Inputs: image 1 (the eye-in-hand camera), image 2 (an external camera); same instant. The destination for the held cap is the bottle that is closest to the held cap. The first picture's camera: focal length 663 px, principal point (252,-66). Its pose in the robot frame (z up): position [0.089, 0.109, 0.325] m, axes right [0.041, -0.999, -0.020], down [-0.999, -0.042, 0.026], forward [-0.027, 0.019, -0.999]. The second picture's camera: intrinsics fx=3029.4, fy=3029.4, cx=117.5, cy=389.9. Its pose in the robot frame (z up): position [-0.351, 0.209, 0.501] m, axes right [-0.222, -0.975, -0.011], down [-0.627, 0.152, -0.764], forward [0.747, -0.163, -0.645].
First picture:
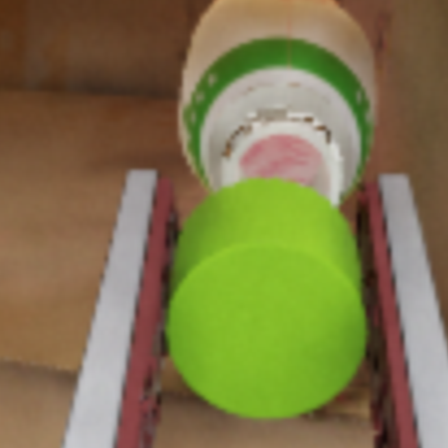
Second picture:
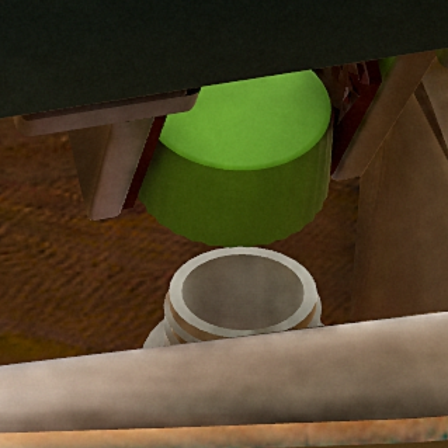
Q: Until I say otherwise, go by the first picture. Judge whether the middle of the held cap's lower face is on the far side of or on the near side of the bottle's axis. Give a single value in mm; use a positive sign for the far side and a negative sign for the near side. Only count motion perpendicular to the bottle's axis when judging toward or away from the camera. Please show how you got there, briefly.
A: The first picture: leading end at (266,261), bottle at (282,182)
The second picture: leading end at (231,178), bottle at (242,291)
Let g be the gap along the axis, d the offset away from the first picture's camera, and s the offset to the right in the first picture
s ≈ -3.5 mm
In the first picture it looks 12.7 mm out along the axis: 0.37 g + 0.93 d + 0.03 s = 12.7
In the second picture it looks 18.2 mm out along the axis: 0.78 g - 0.58 d + 0.21 s = 18.2
Solving: g = 26.6 mm, d = 3.2 mm
Answer: 3.2

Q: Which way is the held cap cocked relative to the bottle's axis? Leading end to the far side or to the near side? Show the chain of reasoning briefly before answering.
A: If it were straight, the held cap would be seen about 28° from end-on
It's seen about 36° from end-on
Its tail end leans 36 - 28 = 8° to the far side, so its leading end points to the near side
Answer: Near side
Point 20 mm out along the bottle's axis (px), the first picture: (285,226)
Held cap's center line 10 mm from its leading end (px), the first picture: (266,303)
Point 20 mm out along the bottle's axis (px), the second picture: (244,195)
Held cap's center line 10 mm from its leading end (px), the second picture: (234,133)
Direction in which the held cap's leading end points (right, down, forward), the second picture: [-0.03, 0.67, 0.74]
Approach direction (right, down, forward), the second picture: [0.01, 0.76, 0.65]
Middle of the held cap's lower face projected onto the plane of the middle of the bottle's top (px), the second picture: (229,306)
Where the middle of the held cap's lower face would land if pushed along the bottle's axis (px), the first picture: (266,197)
